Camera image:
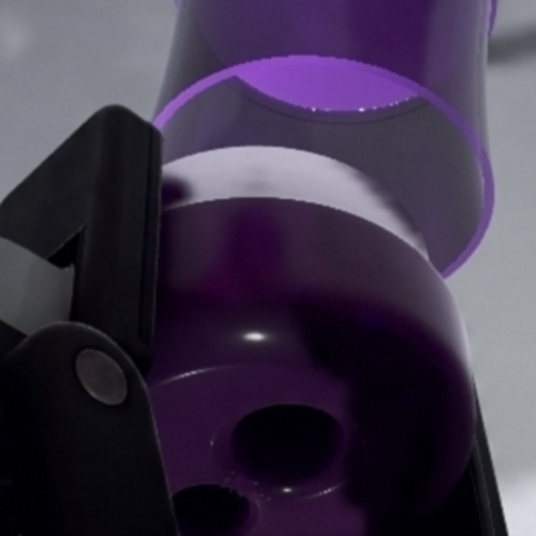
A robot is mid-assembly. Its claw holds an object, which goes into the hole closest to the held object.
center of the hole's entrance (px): (315, 195)
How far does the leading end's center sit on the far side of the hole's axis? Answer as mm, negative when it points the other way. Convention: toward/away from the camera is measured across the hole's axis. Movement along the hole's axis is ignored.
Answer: 2.4
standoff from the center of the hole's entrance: 12.7 mm
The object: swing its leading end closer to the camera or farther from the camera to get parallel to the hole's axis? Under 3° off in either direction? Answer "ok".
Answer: closer
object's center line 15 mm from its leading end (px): (255, 379)
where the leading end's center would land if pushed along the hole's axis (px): (268, 204)
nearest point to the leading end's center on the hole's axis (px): (307, 273)
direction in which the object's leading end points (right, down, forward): [-0.06, -0.61, 0.79]
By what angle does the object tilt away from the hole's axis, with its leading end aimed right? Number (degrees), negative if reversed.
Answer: -5
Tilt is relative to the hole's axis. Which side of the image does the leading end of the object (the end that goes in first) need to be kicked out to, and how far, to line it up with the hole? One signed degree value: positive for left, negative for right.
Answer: -5°
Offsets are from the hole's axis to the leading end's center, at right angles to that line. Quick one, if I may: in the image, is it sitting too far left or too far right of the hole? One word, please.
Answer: left
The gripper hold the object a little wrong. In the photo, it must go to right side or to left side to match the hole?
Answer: Right side
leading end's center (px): (257, 282)
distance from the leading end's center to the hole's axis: 6.1 mm
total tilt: 7°
